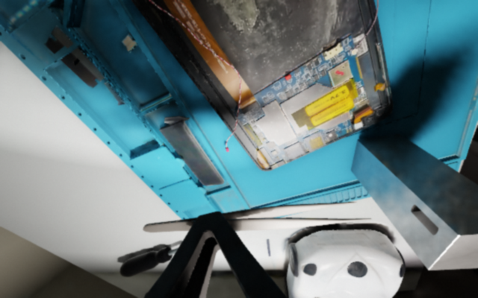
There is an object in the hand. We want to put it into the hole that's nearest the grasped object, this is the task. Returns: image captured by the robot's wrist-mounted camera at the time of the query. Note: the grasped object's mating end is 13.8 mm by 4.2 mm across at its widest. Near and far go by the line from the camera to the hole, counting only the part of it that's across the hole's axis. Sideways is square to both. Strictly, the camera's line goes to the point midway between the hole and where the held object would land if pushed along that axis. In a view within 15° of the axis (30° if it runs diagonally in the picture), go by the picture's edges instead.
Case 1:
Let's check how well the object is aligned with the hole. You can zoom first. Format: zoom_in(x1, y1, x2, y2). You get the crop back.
zoom_in(228, 48, 478, 298)
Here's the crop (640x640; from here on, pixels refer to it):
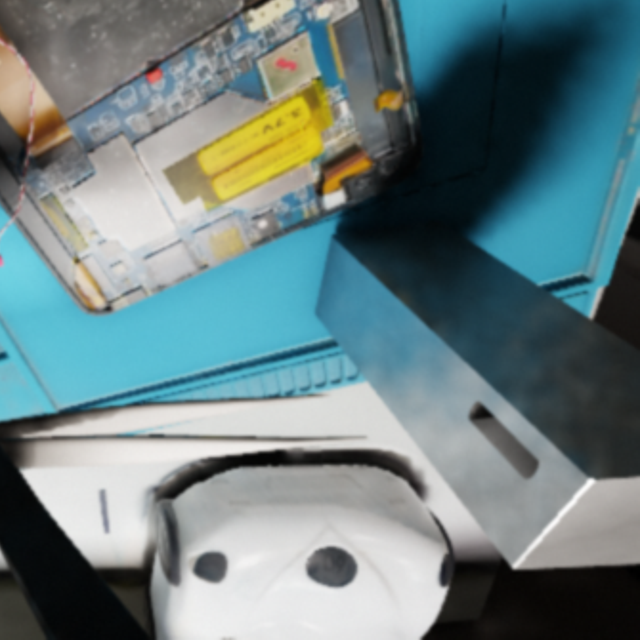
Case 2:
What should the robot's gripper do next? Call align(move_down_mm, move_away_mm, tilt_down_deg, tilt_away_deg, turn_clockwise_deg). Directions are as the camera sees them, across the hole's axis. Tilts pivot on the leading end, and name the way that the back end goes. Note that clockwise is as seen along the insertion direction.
align(7.4, 6.5, 0, 2, 9)
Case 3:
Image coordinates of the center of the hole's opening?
[500, 438]
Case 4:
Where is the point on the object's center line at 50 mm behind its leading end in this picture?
[123, 434]
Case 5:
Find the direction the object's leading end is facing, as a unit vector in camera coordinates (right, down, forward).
[0.99, -0.13, -0.09]
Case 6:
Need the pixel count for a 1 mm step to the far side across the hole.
3.5
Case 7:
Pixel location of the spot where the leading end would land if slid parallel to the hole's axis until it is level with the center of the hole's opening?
[507, 400]
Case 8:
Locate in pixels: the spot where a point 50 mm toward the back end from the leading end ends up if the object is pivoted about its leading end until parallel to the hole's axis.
[123, 434]
